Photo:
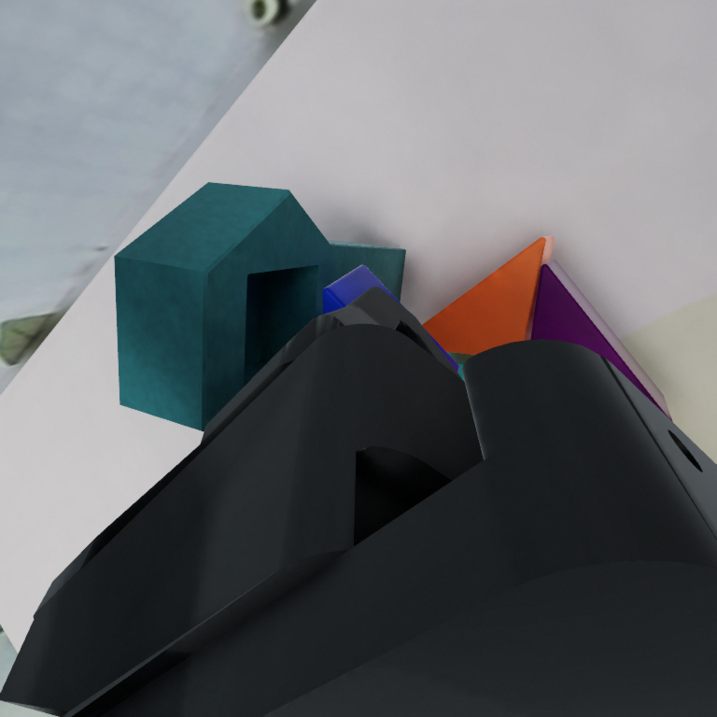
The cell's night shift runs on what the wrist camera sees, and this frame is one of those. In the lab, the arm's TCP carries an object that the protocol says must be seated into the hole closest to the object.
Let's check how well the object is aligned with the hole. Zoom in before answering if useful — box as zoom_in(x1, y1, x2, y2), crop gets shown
zoom_in(160, 200, 470, 510)
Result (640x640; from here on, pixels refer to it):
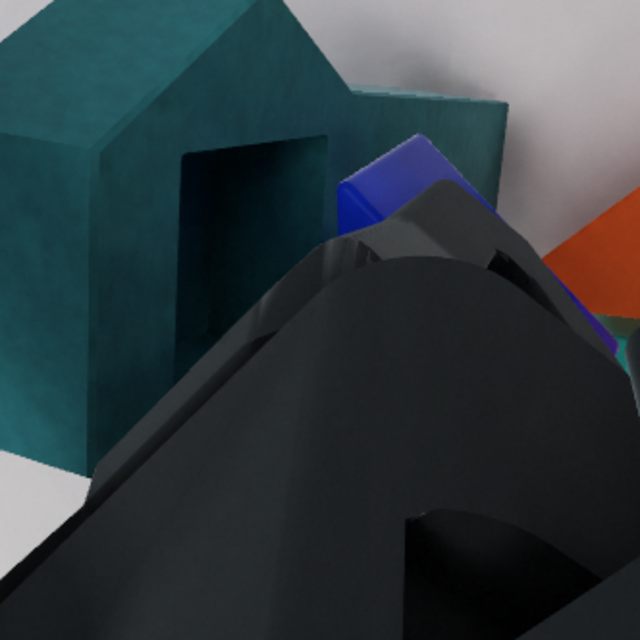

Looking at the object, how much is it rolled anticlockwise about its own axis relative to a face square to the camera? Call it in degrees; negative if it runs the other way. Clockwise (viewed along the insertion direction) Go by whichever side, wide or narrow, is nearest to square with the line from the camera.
18.3

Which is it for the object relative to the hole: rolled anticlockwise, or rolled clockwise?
Anticlockwise

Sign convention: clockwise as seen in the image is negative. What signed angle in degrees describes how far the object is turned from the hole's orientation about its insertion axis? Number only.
6.0

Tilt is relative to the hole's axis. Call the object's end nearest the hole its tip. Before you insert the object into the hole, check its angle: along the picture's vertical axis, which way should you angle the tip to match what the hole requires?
Up

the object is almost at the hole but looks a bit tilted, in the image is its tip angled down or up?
its tip is angled down.

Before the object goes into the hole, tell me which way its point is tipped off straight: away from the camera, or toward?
Toward

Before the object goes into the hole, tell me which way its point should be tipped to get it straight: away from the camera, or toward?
Away

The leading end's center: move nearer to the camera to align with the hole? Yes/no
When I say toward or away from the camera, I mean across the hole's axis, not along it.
Yes

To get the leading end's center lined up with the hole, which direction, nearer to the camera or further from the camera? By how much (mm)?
Nearer, 10.8 mm
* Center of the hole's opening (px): (256, 269)
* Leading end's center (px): (381, 269)
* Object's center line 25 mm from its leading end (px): (592, 284)
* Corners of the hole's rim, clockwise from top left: (181, 153), (328, 134), (312, 357), (171, 426)
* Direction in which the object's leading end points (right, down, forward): [-0.96, -0.08, 0.28]
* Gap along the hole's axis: 10.4 mm
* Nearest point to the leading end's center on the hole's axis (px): (336, 286)
